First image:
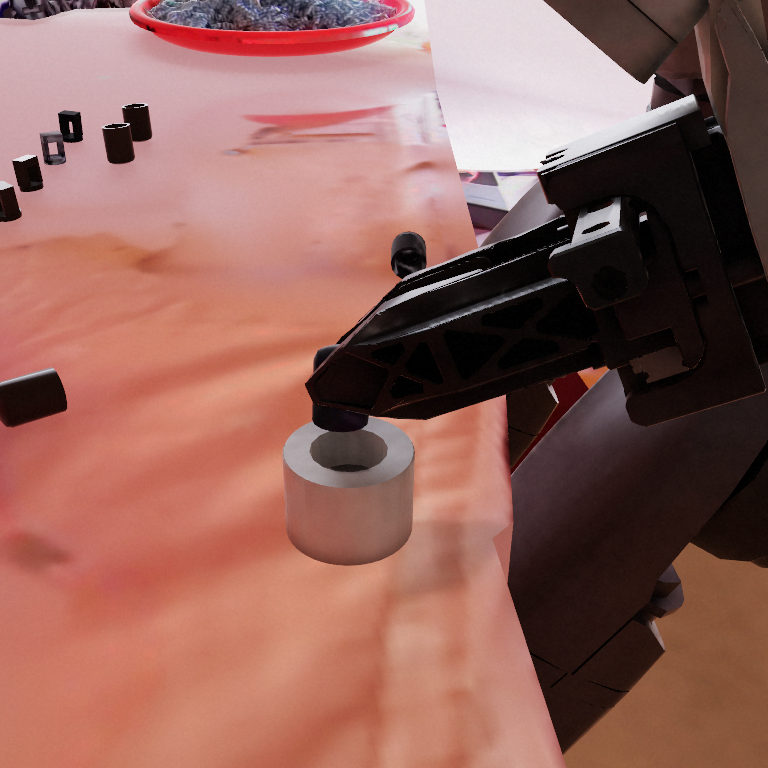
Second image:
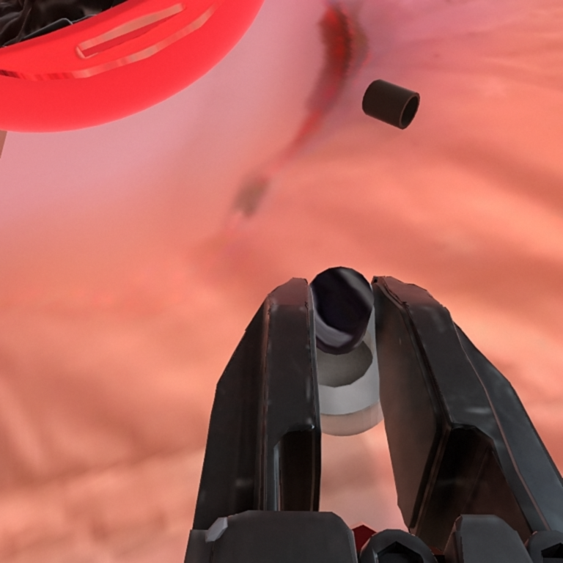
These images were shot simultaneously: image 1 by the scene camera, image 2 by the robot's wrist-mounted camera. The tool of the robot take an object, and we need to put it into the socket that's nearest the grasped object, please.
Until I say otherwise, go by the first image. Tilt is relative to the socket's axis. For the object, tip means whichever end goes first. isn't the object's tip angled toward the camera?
yes
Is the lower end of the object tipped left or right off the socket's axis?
Left
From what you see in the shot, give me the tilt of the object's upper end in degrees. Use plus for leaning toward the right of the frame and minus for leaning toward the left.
2°
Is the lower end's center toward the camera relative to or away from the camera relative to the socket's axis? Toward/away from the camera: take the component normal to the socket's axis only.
Away
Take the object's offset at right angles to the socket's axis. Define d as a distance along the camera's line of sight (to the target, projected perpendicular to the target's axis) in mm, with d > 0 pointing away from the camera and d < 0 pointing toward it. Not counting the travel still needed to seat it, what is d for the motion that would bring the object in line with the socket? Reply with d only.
-1.8
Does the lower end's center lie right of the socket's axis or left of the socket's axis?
Left
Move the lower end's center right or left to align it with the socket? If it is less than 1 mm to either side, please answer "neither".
Right
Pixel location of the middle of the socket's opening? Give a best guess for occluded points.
(348,449)
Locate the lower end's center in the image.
(340,419)
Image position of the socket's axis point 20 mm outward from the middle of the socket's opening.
(348,384)
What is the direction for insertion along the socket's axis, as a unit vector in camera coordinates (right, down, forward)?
[-0.01, 0.86, 0.51]
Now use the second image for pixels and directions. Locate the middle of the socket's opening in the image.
(334,348)
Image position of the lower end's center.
(336,327)
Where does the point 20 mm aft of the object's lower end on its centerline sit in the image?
(341,289)
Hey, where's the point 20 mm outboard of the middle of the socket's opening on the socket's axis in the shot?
(327,316)
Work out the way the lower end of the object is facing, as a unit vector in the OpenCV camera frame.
[0.05, 0.49, 0.87]
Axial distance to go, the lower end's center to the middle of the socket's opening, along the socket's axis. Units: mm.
8.1 mm
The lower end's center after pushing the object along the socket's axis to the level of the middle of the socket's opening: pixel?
(338,339)
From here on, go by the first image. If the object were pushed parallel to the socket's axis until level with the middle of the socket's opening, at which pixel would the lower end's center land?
(340,445)
